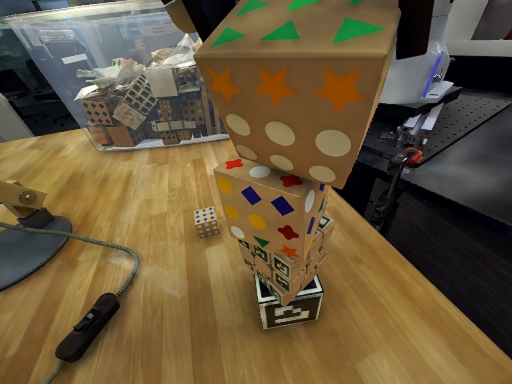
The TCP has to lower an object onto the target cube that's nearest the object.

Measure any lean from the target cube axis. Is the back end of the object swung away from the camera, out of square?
No

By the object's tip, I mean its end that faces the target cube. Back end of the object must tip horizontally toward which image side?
Right

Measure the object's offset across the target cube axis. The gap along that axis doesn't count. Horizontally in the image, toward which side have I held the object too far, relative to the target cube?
The right.

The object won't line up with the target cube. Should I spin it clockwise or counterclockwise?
Spin it 2° clockwise.

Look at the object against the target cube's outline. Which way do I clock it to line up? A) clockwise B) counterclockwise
A

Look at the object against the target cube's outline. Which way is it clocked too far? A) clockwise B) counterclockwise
B

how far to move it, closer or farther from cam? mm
farther, 3.3 mm

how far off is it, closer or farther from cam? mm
closer, 3.3 mm
